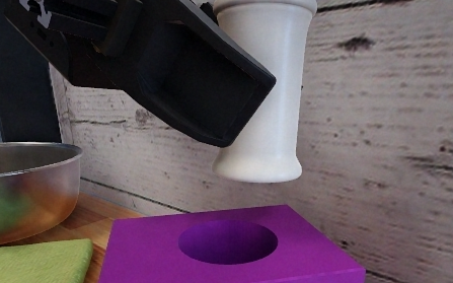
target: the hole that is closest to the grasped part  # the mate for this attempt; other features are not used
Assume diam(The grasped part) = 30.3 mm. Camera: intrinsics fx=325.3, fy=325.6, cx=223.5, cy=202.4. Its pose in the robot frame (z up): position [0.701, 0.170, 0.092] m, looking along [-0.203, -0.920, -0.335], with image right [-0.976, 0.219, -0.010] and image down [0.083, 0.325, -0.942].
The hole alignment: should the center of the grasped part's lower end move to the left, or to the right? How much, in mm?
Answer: Left, 9 mm
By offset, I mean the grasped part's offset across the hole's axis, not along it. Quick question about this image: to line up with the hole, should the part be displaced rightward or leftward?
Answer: It should be displaced leftward.
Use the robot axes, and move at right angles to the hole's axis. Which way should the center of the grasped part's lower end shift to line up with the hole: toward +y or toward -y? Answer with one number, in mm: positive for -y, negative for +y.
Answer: -8
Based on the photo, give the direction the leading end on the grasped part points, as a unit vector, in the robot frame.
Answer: [0.04, 0.04, -1.00]
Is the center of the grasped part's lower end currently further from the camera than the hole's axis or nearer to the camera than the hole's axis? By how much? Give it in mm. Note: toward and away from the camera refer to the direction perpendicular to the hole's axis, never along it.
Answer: Further, 11 mm
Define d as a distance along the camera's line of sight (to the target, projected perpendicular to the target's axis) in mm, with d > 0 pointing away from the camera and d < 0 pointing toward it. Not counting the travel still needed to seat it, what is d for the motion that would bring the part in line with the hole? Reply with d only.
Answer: -11
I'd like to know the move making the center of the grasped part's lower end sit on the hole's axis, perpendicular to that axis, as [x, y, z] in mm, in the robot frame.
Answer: [11.7, 7.8, 0.0]
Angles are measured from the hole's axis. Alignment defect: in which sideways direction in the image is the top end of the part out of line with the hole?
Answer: Right
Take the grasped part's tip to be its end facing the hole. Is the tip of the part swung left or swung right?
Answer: It's swung left.
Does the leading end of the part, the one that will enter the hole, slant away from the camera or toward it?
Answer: toward
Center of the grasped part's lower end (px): (255, 173)
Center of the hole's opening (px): (227, 239)
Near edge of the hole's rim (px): (225, 264)
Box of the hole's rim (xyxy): [177, 219, 277, 264]
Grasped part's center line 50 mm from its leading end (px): (264, 6)
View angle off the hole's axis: 64°
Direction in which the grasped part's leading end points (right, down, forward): [-0.02, 0.96, 0.29]
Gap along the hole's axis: 20 mm
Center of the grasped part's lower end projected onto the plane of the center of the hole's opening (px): (254, 226)
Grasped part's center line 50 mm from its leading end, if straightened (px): (259, 4)
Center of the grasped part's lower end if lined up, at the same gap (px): (227, 181)
